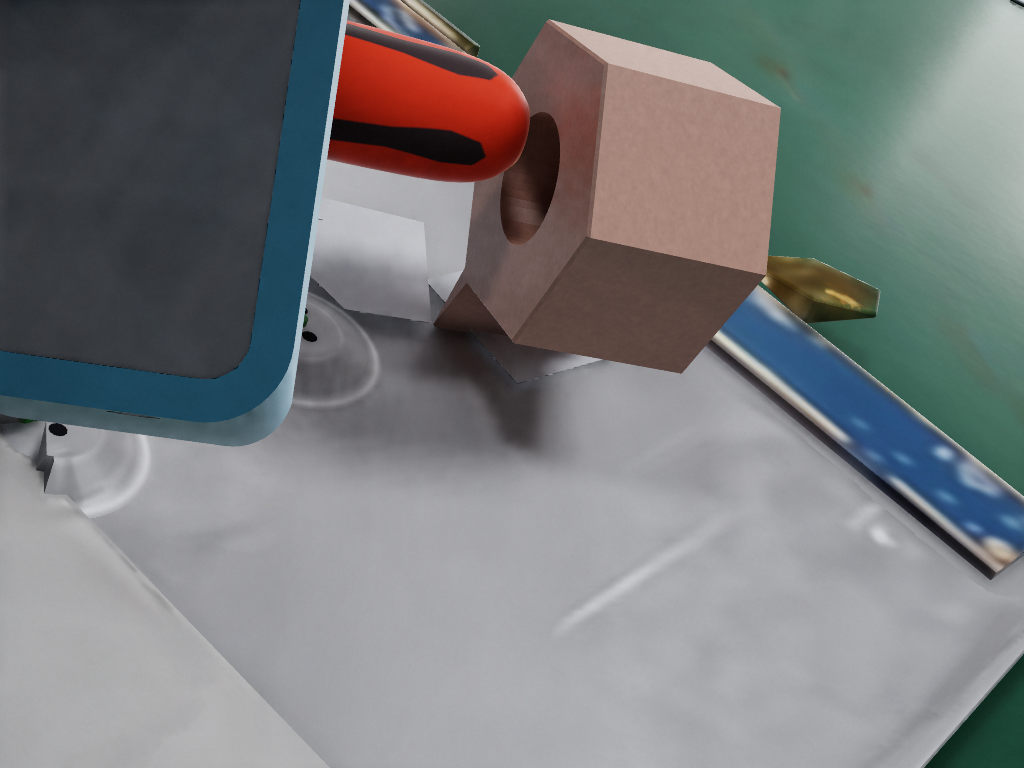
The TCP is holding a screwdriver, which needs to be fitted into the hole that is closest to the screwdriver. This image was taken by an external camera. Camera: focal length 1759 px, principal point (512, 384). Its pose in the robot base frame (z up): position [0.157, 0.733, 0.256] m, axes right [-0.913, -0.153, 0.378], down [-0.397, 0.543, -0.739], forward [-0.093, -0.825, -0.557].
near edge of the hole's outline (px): (556, 185)
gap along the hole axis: 4.2 mm
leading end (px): (521, 133)
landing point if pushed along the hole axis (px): (540, 138)
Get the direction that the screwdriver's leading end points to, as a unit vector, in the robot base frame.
[-0.94, -0.33, 0.04]
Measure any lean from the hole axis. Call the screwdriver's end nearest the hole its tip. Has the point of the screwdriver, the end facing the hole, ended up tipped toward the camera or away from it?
Toward the camera
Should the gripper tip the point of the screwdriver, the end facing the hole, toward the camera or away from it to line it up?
Away from it
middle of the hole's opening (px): (529, 178)
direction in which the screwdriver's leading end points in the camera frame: [0.93, 0.17, 0.33]
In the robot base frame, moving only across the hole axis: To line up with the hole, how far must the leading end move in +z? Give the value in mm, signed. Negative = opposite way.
-7.8
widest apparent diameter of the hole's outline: 136 px
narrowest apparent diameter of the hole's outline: 53 px
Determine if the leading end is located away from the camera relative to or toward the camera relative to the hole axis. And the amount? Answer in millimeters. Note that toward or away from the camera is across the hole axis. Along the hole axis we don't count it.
toward, 1.2 mm
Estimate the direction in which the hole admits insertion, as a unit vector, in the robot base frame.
[-0.92, -0.39, 0.00]
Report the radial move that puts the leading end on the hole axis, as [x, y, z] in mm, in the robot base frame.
[-1.2, 2.7, -7.8]
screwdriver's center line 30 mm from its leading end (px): (376, 100)
